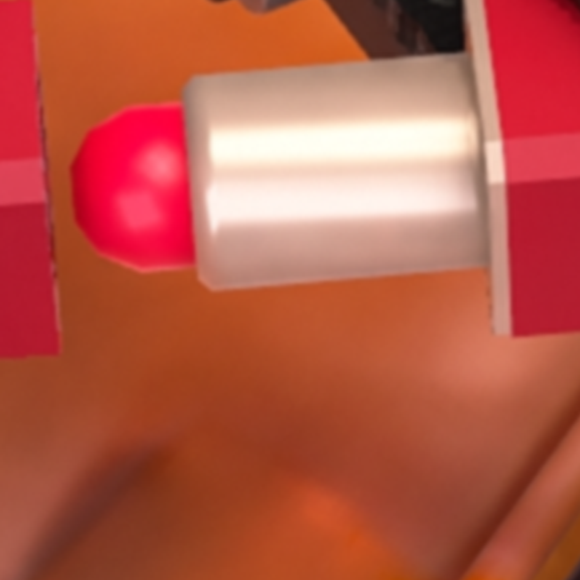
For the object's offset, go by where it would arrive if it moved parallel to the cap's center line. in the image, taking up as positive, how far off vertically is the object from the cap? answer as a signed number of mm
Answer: -1.6 mm
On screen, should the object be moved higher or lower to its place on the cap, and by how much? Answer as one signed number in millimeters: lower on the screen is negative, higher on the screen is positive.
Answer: +1.6 mm
